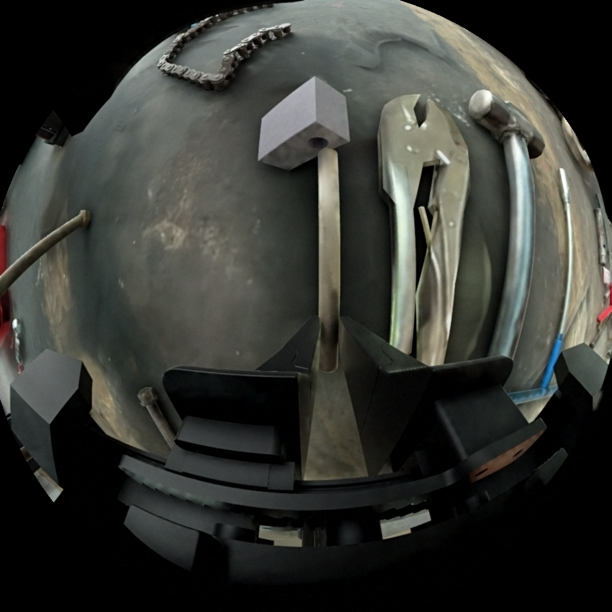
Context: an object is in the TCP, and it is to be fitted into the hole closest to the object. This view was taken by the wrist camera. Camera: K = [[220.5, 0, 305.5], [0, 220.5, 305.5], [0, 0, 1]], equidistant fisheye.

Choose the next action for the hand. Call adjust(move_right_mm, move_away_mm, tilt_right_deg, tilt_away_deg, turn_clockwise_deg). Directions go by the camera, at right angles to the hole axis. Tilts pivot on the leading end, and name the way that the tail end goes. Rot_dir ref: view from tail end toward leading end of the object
adjust(-5.0, -5.9, 0, 0, 0)
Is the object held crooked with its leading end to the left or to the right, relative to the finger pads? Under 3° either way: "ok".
ok
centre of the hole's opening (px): (317, 143)
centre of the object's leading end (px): (327, 151)
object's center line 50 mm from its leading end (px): (329, 240)
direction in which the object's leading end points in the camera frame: [0.00, -0.99, -0.15]
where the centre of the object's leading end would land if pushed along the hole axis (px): (327, 148)
